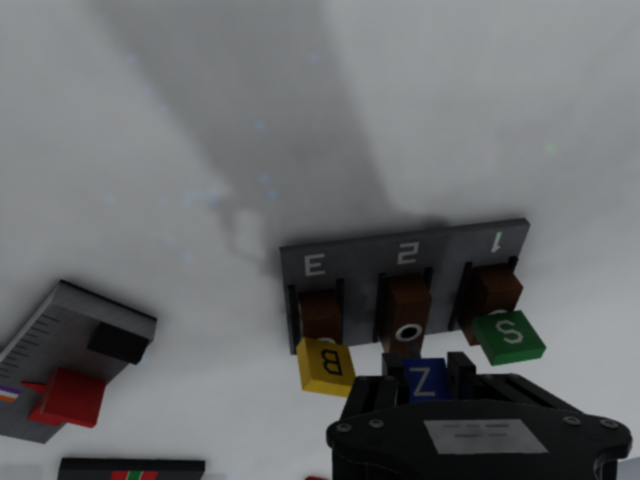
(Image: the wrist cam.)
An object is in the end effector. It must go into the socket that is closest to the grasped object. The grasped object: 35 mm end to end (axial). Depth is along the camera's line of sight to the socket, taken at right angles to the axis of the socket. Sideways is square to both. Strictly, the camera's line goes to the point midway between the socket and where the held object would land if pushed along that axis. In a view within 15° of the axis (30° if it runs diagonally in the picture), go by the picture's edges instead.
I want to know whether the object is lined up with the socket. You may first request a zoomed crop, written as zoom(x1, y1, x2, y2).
zoom(380, 290, 490, 400)
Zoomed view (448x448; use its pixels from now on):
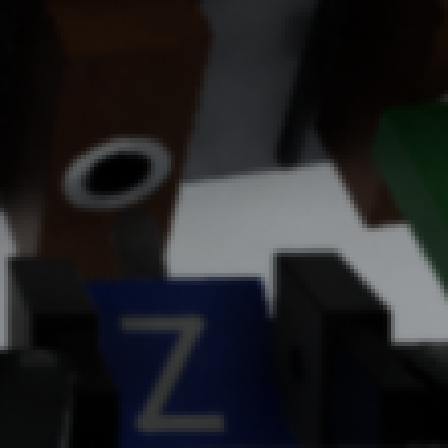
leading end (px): (131, 215)
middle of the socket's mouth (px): (117, 174)
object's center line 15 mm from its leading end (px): (152, 326)
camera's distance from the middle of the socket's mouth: 22.9 cm
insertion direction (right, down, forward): [-0.16, -0.63, 0.76]
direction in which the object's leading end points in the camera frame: [-0.01, -0.71, 0.71]
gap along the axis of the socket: 5 mm
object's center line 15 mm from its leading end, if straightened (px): (173, 319)
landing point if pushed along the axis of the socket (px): (118, 183)
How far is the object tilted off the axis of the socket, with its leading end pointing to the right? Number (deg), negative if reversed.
+10
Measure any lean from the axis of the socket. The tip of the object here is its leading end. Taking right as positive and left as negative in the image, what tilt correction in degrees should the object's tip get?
-10°
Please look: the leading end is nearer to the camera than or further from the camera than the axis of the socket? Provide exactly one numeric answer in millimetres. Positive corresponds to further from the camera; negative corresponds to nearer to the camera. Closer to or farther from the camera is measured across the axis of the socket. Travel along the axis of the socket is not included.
+2
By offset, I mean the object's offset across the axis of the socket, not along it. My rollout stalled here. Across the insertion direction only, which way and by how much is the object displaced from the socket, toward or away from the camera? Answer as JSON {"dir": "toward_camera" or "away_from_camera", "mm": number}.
{"dir": "away_from_camera", "mm": 2}
